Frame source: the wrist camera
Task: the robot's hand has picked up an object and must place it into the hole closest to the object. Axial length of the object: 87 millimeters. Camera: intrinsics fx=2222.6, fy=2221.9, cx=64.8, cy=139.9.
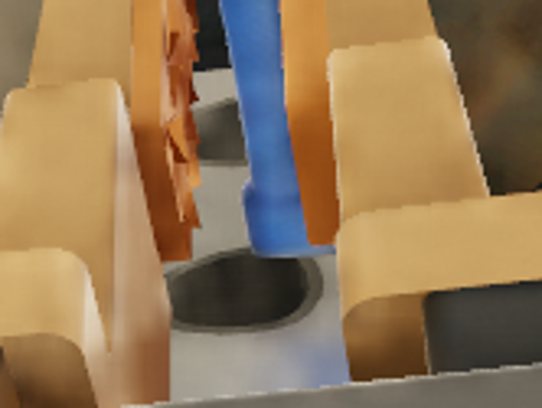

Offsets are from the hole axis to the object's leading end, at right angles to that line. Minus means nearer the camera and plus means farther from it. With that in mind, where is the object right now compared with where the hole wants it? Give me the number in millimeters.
-2.5 mm

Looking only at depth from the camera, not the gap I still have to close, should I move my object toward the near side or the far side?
Toward the far side.

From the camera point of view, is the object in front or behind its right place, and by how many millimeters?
In front, 2.5 mm

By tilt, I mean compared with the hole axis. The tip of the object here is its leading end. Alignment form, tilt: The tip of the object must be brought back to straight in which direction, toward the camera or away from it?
The tip must be brought back 5° toward the camera.

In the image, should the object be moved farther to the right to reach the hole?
No

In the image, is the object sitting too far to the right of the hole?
Yes

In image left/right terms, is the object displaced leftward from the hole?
No
